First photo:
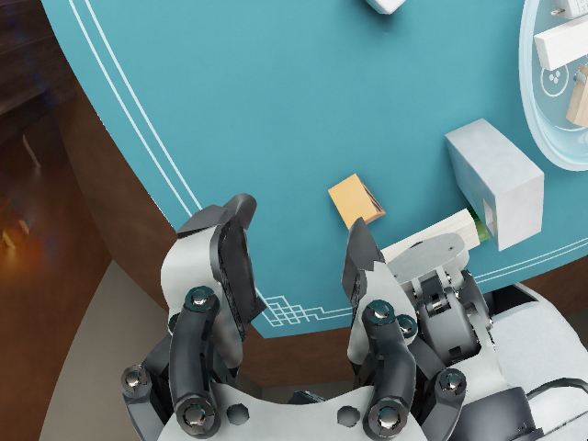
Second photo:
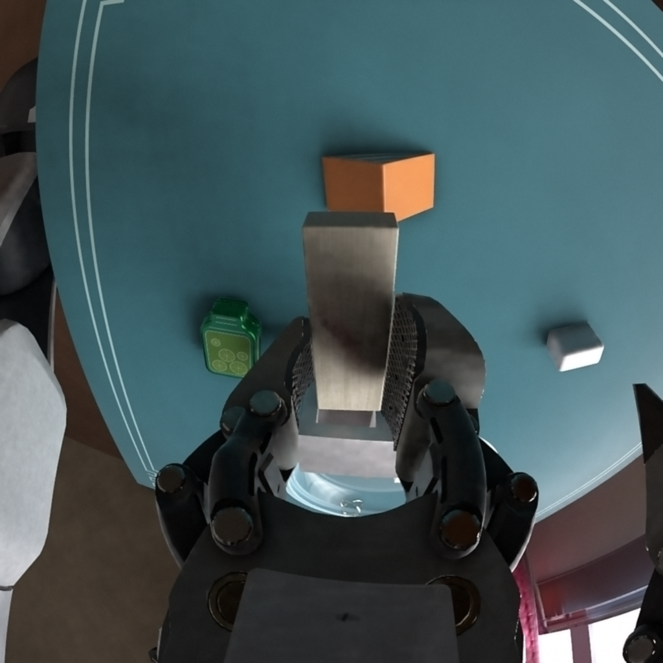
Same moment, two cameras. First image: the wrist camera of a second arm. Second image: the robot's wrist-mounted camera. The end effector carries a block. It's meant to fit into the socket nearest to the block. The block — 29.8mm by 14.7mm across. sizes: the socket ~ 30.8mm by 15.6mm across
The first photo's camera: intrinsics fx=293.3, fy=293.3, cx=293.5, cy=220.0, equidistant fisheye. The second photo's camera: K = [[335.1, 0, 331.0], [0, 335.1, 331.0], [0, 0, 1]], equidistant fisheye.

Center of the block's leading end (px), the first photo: (473, 226)
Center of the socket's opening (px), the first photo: (488, 217)
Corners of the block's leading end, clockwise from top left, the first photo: (466, 207), (474, 220), (480, 244), (473, 231)
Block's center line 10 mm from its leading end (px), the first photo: (462, 232)
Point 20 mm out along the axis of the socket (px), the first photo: (466, 227)
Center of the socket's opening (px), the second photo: (346, 413)
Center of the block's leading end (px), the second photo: (349, 398)
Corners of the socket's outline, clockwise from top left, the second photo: (318, 399), (375, 403), (375, 427), (315, 422)
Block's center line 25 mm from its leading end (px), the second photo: (350, 362)
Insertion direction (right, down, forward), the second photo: [-0.05, 0.76, 0.65]
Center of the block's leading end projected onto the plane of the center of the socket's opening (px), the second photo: (346, 415)
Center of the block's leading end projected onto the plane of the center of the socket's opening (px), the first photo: (489, 219)
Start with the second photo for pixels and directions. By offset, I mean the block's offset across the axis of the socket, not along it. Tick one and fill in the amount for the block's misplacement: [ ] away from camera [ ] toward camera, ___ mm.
Toward camera, 2 mm
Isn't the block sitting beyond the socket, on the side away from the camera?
No
